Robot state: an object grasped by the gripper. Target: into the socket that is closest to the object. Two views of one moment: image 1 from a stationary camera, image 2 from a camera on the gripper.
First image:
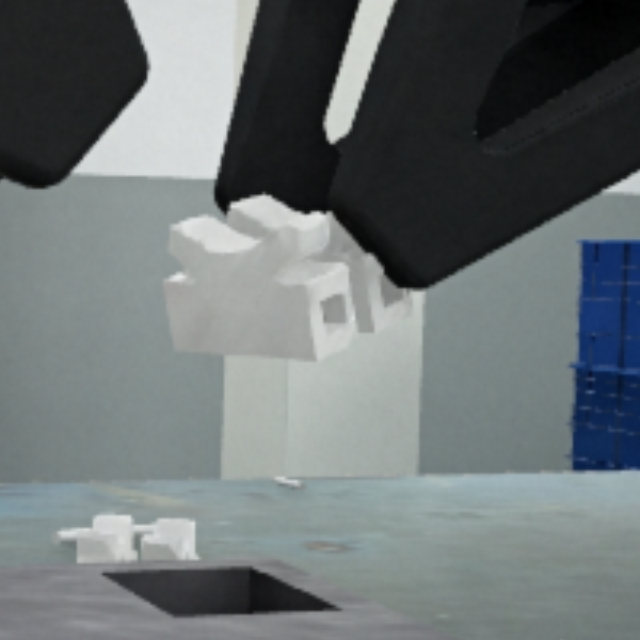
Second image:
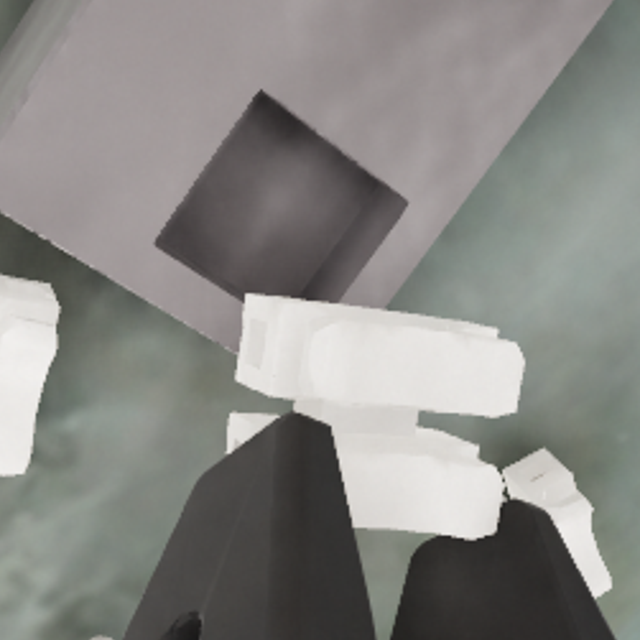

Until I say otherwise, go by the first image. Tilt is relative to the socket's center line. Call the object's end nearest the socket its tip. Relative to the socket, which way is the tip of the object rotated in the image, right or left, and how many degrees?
Right, 10.7 degrees

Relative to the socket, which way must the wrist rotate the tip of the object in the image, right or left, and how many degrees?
Left, 10.7 degrees

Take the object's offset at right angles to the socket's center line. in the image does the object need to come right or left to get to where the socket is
left

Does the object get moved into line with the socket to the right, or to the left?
left

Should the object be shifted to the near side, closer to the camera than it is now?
Yes

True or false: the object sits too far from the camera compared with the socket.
True

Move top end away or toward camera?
away

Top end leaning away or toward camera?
toward
